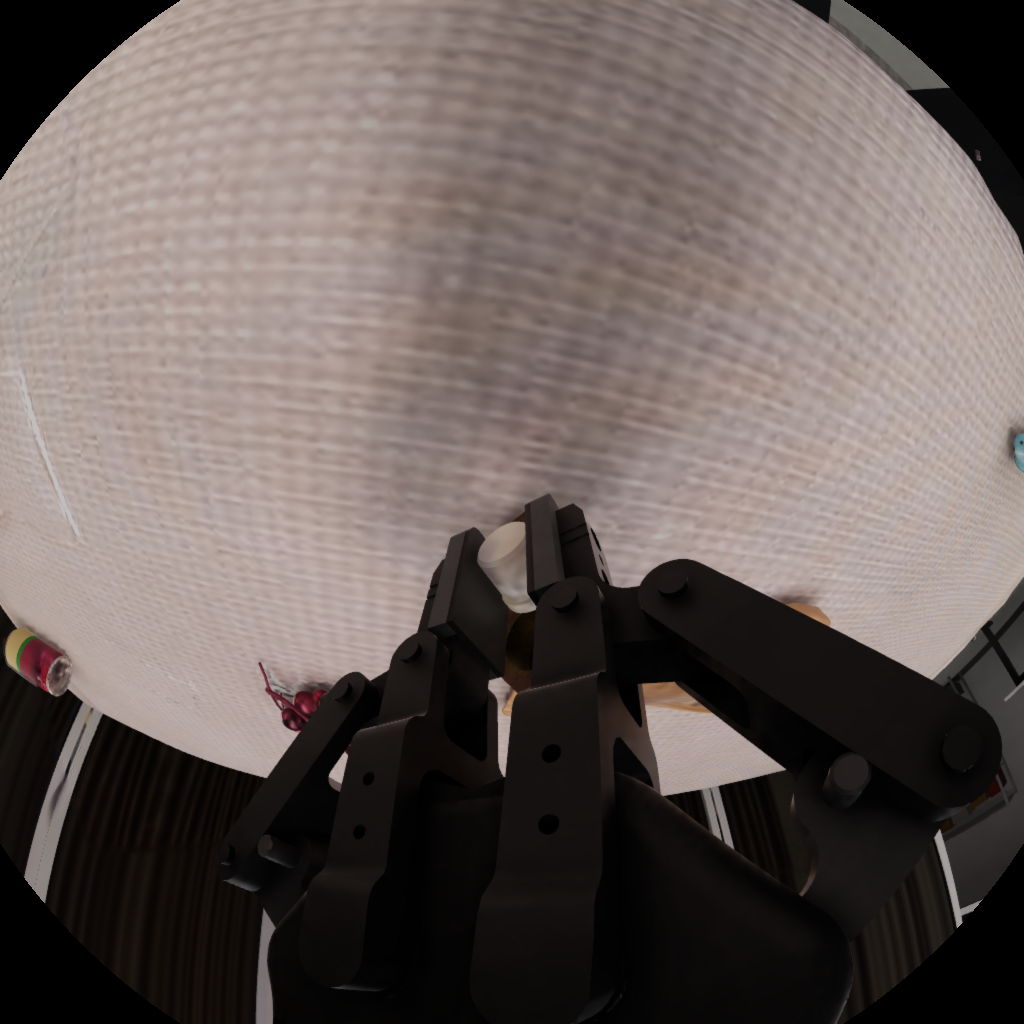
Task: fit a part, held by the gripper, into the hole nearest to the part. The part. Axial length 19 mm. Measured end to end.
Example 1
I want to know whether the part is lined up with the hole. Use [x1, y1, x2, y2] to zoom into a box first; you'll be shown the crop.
[460, 530, 660, 730]
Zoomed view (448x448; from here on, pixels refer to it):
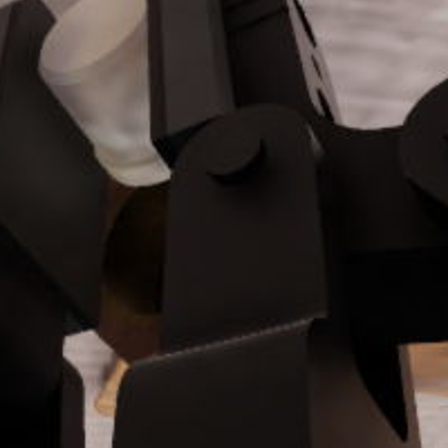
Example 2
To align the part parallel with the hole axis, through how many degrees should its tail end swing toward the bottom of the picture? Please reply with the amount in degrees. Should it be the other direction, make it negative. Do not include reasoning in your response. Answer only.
15
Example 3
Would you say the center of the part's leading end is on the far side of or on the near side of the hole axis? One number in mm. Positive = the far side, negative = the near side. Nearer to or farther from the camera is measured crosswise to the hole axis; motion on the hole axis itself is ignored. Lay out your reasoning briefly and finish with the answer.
Leading end at (167, 133), hole at (165, 237)
Gap along the axis ≈ 11.7 mm
Pushed straight in, it lands at (223, 176)
Its miss has a component of 10.7 px to the near side
Scale that way ≈ 5.04 px/mm
Offset = 10.7 / 5.04 = 2.1 mm
=> -2.1
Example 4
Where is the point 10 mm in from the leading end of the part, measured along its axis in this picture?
(129, 76)
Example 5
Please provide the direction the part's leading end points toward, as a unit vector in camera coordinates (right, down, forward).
[0.48, 0.76, 0.44]
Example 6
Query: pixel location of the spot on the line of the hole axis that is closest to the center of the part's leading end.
(106, 199)
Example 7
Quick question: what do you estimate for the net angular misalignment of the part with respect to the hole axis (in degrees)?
15
